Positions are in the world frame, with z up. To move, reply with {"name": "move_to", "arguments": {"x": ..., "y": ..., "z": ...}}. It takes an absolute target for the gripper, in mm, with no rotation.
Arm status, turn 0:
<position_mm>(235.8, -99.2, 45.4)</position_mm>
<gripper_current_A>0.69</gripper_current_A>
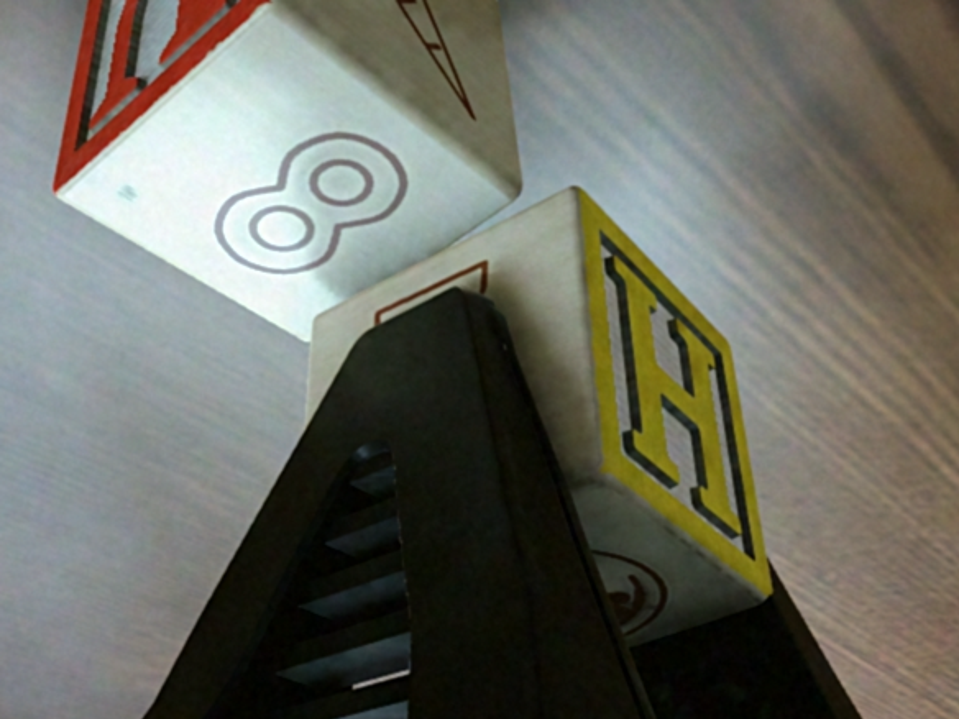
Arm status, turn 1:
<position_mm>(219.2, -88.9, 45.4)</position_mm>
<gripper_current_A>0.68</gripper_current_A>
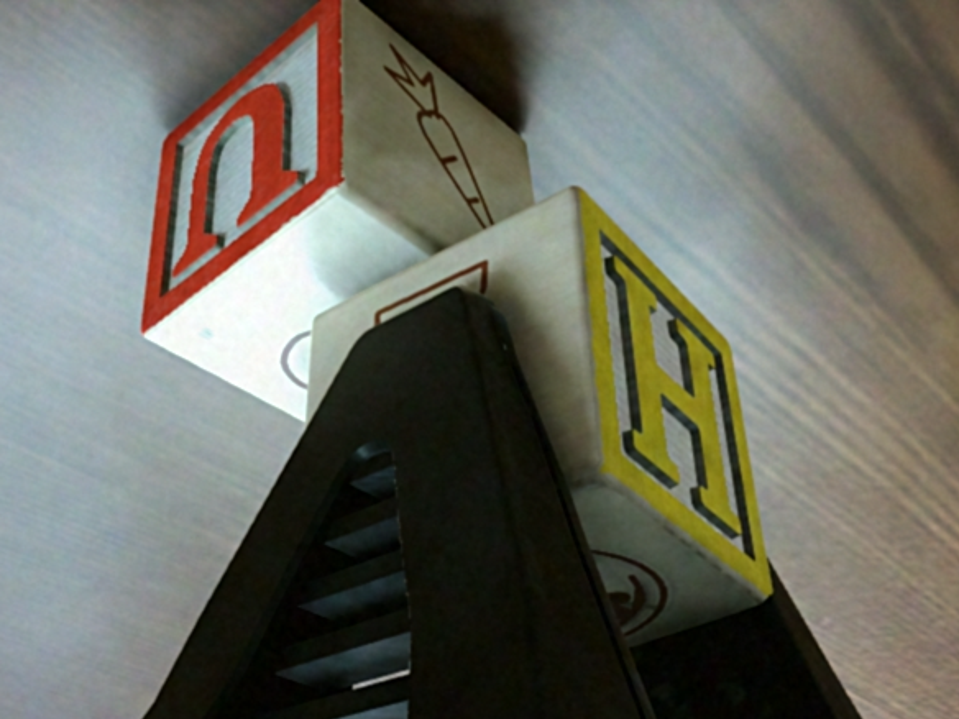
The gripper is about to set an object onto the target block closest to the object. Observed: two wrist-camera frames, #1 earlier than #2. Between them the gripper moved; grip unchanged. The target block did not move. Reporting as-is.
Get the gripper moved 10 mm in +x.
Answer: {"name": "move_to", "arguments": {"x": 229.2, "y": -88.9, "z": 45.4}}
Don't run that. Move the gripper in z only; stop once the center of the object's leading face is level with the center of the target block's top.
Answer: {"name": "move_to", "arguments": {"x": 219.2, "y": -88.9, "z": 41.9}}
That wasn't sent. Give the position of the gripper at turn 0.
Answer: (235.8, -99.2, 45.4)
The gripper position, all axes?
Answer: (219.2, -88.9, 45.4)
